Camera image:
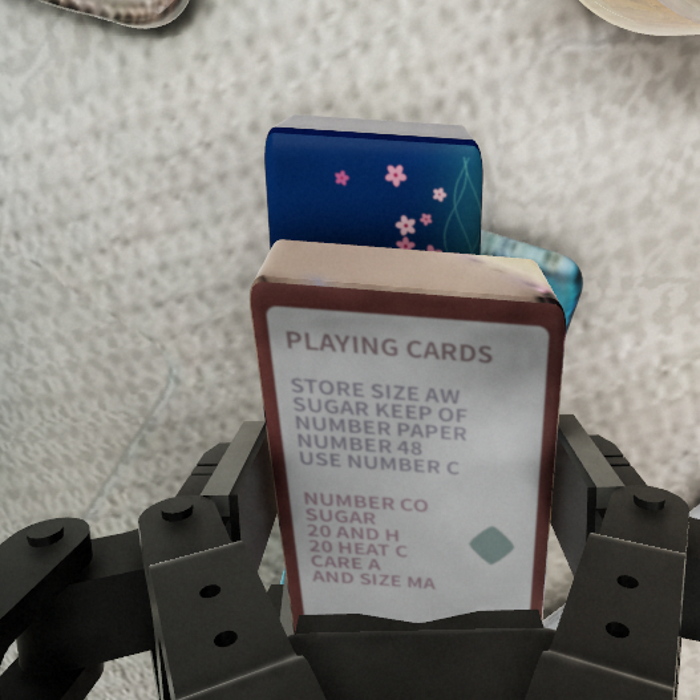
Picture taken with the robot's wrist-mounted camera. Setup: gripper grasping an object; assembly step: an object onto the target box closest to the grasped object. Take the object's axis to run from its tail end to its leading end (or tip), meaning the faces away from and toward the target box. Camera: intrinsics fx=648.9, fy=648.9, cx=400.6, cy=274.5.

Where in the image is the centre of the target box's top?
(377, 447)
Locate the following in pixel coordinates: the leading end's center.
(408, 465)
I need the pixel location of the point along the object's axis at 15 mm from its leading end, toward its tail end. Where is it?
(409, 506)
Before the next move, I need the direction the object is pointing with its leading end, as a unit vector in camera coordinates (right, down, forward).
[-0.01, -0.37, 0.93]
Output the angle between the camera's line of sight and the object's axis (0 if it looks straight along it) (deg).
38
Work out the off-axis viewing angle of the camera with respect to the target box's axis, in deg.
34
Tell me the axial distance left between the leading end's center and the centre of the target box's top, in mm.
14.1
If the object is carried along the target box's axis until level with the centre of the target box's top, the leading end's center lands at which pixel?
(408, 433)
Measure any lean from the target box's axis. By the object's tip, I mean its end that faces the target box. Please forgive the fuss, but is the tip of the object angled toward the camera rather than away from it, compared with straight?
Yes
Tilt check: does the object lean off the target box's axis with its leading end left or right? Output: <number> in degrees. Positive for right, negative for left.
-1
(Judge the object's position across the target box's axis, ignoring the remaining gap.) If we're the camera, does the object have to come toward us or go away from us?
away from us
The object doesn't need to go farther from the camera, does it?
Yes, it does.
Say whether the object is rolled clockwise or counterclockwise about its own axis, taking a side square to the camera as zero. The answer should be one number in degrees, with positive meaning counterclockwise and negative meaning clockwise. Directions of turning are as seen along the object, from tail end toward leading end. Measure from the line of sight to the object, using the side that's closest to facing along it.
-1
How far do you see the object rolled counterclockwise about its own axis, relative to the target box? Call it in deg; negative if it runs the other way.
+1
